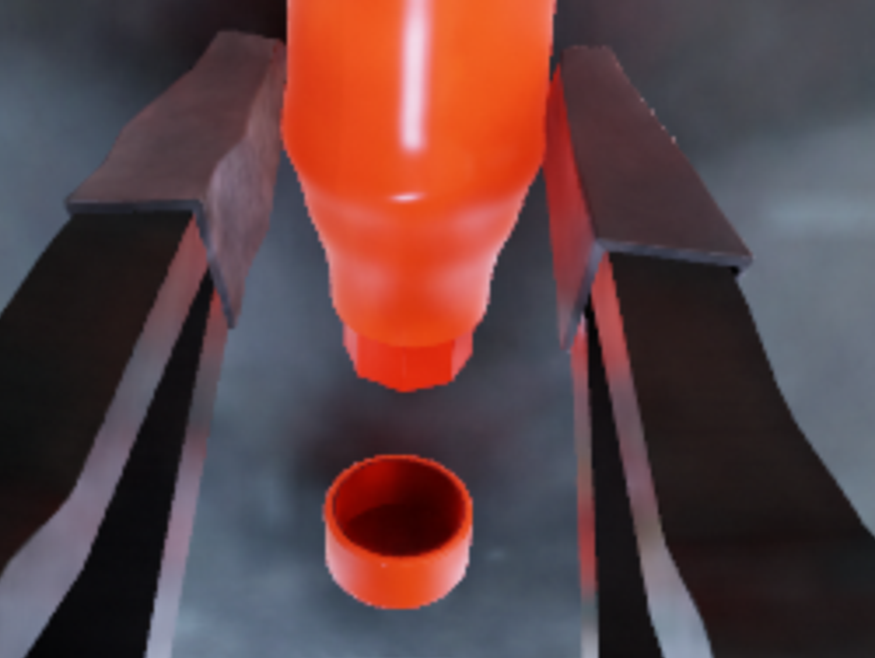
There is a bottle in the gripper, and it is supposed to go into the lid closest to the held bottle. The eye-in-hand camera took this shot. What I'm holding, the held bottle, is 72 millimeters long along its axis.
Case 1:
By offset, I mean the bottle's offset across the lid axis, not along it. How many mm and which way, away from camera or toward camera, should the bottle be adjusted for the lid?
4.9 mm toward the camera.

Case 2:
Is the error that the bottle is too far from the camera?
Yes

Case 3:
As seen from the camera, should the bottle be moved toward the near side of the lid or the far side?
near
